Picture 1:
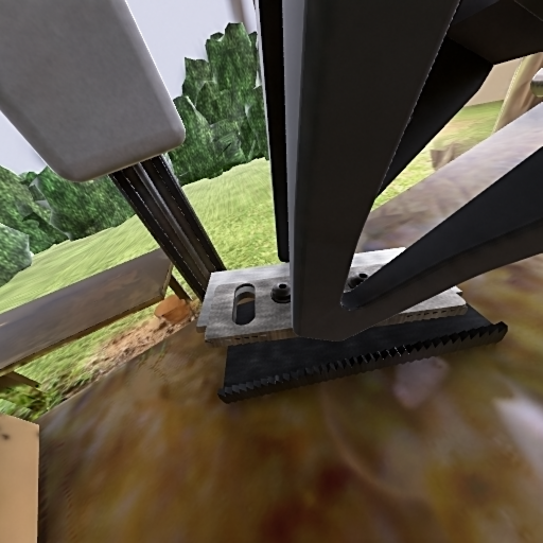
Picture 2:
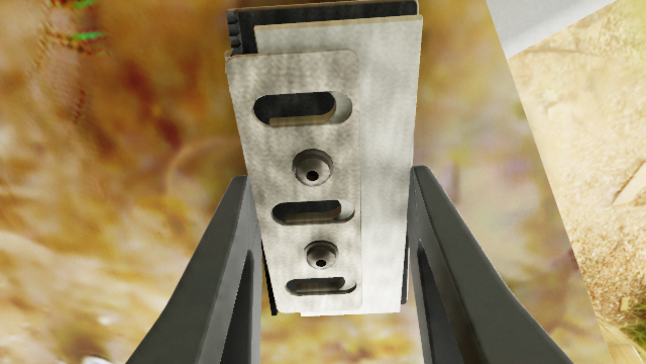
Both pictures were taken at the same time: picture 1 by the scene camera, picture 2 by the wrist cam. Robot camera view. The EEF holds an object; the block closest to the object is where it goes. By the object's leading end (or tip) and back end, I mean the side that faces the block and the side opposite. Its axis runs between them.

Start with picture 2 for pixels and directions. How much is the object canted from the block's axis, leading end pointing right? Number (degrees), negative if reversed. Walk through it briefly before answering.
Leading end at (332, 199)
10 mm back along its center line: (333, 229)
If it were straight, that would be at (332, 222)
The difference has a component of 1.0 px right
At about 4.65 px/mm, that's 1.0 / 4.65 = 0.2 mm
Its back end leans asin(0.2 / 10) = 1° that way, so its leading end points left
Answer: -1
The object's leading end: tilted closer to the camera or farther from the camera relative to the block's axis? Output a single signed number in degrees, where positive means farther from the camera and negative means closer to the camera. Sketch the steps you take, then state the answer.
Leading end at (332, 199)
10 mm back along its center line: (333, 229)
If it were straight, that would be at (332, 222)
The difference has a component of 7.7 px farther from the camera
At about 3.97 px/mm, that's 7.7 / 3.97 = 1.9 mm
Its back end leans asin(1.9 / 10) = 11° that way, so its leading end points closer to the camera
Answer: -11
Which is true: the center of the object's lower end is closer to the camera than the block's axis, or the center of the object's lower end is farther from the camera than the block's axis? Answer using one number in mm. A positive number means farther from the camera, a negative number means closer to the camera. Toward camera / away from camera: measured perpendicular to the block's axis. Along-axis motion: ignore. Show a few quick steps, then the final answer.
Picture 2: leading end at (332, 199), block at (332, 182)
Picture 1: leading end at (319, 292), block at (329, 315)
Let g be the gap along the axis, d the offset away from picture 2's camera, and s the offset to the right in picture 2
s ≈ 0.0 mm
In picture 2 it looks 4.2 mm out along the axis: 0.44 g + 0.9 d = 4.2
In picture 1 it looks 8.5 mm out along the axis: 0.63 g + 0.08 d + 0.78 s = 8.5
Solving: g = 13.8 mm, d = -2.1 mm
Answer: -2.1
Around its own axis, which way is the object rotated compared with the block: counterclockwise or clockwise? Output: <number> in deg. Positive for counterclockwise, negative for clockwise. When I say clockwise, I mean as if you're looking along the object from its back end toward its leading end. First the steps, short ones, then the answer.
Across its leading end, its midline runs from (258, 203) to (406, 195)
Matched to the block, that would run from (258, 204) to (406, 194)
So it's rolled about 1° clockwise
Answer: -1
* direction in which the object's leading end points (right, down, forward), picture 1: [0.10, 0.81, 0.58]
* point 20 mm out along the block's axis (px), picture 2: (332, 221)
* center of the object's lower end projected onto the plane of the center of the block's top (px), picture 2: (332, 175)
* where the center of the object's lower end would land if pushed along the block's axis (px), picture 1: (324, 316)
